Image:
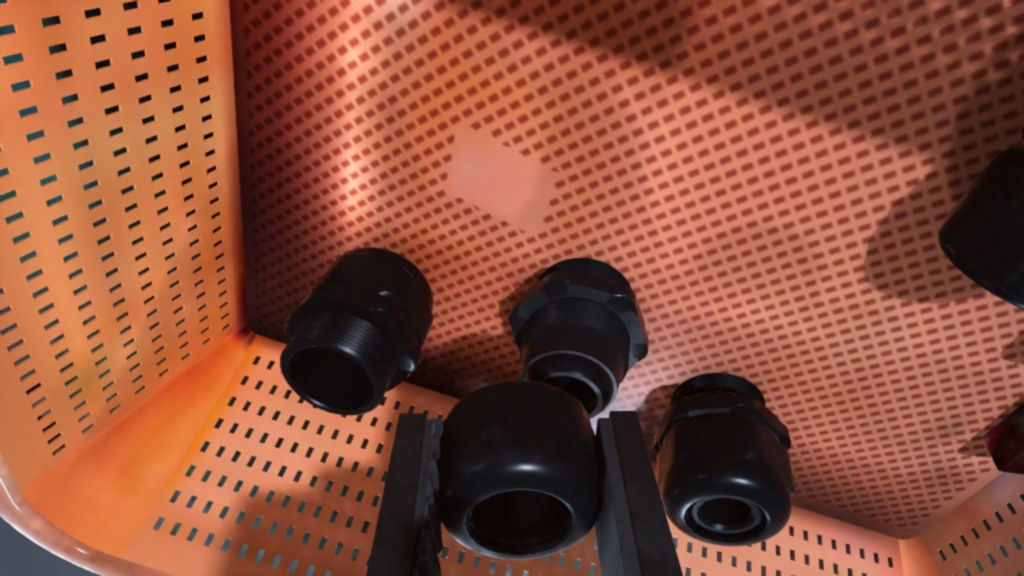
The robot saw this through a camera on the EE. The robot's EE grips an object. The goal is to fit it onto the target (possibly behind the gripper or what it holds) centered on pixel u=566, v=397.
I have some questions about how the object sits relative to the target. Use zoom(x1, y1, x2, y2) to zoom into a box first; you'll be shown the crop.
zoom(410, 280, 680, 550)
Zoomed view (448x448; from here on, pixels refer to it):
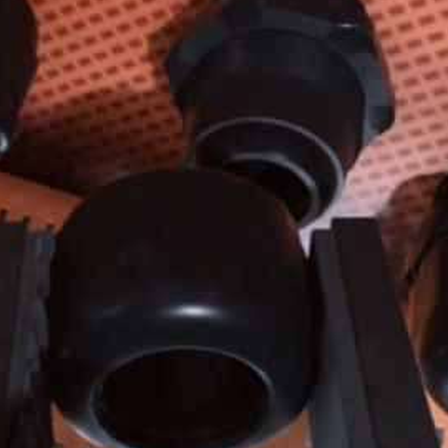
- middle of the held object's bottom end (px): (178, 252)
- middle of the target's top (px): (260, 195)
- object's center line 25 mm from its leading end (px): (183, 394)
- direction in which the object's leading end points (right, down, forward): [-0.02, -0.58, 0.81]
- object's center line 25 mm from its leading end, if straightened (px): (143, 396)
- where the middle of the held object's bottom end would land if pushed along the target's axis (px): (195, 179)
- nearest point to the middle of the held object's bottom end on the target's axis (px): (247, 271)

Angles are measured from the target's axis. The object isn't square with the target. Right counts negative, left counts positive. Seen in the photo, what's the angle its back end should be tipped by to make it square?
12°

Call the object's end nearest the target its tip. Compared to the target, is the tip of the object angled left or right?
Left.

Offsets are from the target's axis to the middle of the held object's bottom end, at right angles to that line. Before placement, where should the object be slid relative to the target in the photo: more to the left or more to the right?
It should be slid more to the right.

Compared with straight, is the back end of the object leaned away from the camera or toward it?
Toward the camera

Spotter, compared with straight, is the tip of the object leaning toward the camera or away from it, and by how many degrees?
Away from the camera, 4°
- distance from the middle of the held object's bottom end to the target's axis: 11.1 mm
